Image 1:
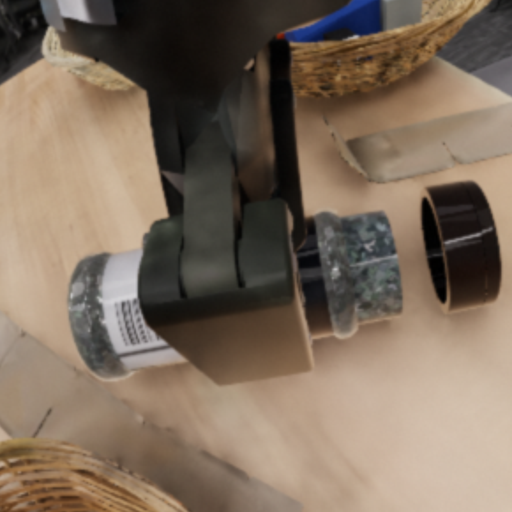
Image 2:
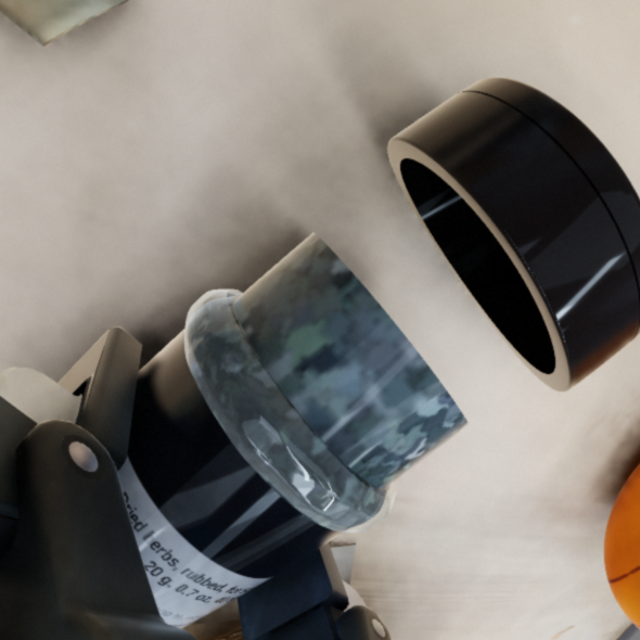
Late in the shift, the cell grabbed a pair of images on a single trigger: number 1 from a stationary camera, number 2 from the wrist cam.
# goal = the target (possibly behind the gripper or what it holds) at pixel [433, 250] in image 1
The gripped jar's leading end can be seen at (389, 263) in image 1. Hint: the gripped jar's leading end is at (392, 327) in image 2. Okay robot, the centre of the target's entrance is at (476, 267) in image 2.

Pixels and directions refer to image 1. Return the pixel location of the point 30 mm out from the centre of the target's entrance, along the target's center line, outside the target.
(356, 265)
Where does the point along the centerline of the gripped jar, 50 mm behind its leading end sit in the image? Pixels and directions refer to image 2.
(182, 493)
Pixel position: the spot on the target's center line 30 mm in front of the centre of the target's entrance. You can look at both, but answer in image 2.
(330, 369)
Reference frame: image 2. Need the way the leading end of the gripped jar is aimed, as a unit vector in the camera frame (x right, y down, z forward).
[0.75, -0.63, -0.22]
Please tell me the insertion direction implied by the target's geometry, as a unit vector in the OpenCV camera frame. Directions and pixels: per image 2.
[0.78, -0.56, -0.27]
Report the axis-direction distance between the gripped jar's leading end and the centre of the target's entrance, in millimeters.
17.5 mm
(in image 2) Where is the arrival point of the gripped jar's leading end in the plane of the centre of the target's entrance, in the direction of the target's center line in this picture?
(475, 268)
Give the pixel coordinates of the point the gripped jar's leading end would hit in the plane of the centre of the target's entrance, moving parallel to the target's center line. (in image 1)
(433, 255)
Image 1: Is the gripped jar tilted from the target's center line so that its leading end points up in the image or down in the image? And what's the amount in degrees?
down, 1°
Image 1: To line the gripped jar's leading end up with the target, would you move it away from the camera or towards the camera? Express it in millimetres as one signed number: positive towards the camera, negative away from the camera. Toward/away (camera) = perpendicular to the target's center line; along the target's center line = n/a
0.4
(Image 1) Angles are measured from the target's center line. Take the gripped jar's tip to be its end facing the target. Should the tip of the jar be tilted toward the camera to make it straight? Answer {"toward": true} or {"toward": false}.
{"toward": true}
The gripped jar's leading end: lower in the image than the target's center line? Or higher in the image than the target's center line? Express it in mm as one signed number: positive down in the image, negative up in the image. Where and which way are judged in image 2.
0.1
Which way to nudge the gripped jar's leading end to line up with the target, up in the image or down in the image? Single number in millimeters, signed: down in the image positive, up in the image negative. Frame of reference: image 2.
-0.1
